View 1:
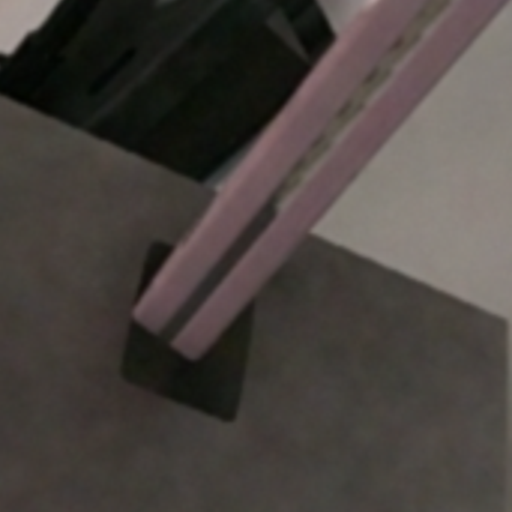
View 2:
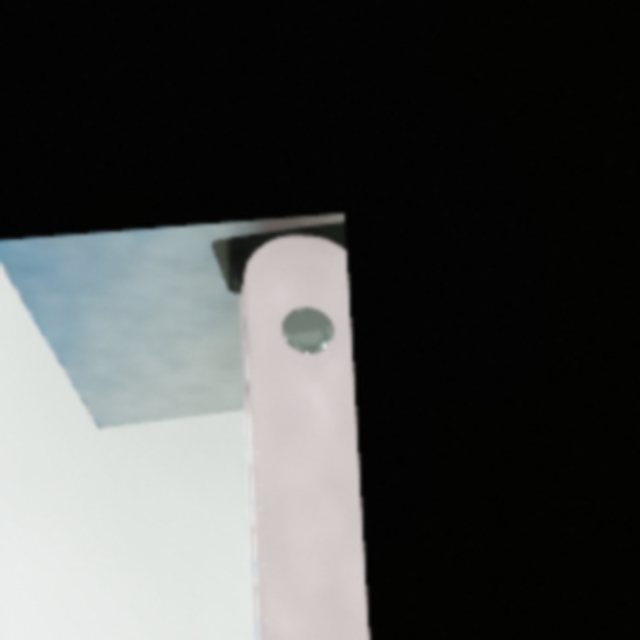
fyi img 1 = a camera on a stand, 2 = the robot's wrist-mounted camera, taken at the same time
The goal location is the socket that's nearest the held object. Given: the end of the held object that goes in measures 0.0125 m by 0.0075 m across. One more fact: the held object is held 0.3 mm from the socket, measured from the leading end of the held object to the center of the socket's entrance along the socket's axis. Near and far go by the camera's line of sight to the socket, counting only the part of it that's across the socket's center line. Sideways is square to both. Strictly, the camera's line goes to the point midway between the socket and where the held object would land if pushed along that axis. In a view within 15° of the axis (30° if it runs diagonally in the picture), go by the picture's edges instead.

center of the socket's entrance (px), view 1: (192, 328)
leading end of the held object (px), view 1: (175, 315)
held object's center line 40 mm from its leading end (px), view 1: (391, 54)
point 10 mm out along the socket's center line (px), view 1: (239, 272)
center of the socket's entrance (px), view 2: (296, 257)
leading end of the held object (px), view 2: (297, 250)
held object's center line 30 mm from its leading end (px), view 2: (313, 506)
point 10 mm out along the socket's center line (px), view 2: (302, 337)
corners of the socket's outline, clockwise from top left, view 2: (208, 240), (366, 218), (380, 274), (230, 295)
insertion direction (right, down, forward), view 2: [-0.07, -0.86, 0.51]
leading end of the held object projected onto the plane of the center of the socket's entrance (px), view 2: (297, 248)
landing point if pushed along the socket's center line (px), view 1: (174, 316)
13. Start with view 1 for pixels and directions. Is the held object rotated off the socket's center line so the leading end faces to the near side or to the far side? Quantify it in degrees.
far side, 1 degree
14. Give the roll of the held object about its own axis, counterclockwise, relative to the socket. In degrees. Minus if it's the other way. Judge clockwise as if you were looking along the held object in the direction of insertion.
-16
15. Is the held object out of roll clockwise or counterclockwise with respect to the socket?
clockwise
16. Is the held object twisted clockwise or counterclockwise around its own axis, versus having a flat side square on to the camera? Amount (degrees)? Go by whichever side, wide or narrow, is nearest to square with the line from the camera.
counterclockwise, 6 degrees
